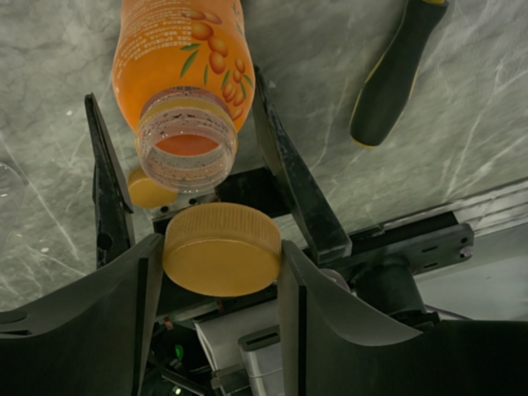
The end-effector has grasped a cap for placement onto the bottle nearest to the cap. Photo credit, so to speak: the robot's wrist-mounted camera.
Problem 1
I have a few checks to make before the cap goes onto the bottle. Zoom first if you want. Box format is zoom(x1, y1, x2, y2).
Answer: zoom(120, 100, 340, 320)
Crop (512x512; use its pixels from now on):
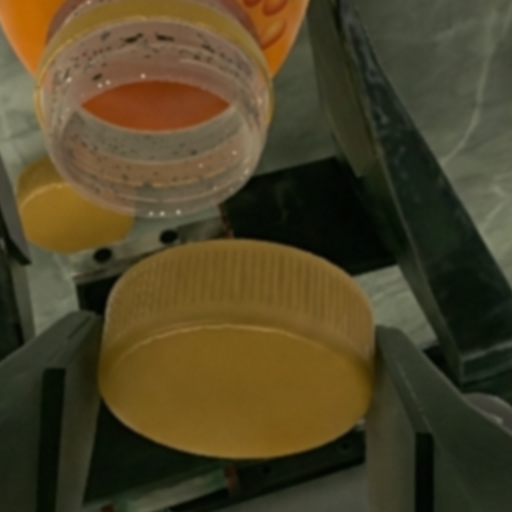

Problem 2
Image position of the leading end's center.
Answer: (241, 323)

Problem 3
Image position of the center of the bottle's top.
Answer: (158, 151)

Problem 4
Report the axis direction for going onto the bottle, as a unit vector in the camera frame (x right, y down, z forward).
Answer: [-0.14, -0.77, 0.62]

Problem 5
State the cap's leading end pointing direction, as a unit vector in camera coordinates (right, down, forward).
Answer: [0.00, -0.76, 0.65]

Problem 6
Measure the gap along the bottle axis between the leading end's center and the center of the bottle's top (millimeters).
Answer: 31.3

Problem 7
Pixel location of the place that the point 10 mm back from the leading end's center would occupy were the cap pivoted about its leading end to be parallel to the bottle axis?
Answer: (247, 381)

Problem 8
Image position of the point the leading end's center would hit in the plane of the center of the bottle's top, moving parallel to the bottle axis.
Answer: (228, 172)

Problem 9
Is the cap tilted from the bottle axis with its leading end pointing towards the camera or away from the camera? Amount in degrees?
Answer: 1° away

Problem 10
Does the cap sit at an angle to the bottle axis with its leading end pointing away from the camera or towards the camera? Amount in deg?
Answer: 1° away

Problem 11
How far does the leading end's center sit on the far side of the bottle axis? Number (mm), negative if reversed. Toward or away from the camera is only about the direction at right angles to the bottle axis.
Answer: +5.9

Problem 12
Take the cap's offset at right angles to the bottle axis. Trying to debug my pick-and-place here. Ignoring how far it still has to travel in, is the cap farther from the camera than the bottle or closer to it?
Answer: Farther

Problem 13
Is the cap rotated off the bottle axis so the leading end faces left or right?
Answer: Right

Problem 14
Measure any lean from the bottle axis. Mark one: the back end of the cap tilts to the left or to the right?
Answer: left

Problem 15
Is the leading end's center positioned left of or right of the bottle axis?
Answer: Right

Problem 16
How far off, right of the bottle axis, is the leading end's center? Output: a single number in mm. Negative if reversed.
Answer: +11.5

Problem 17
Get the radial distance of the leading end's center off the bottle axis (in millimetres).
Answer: 12.9
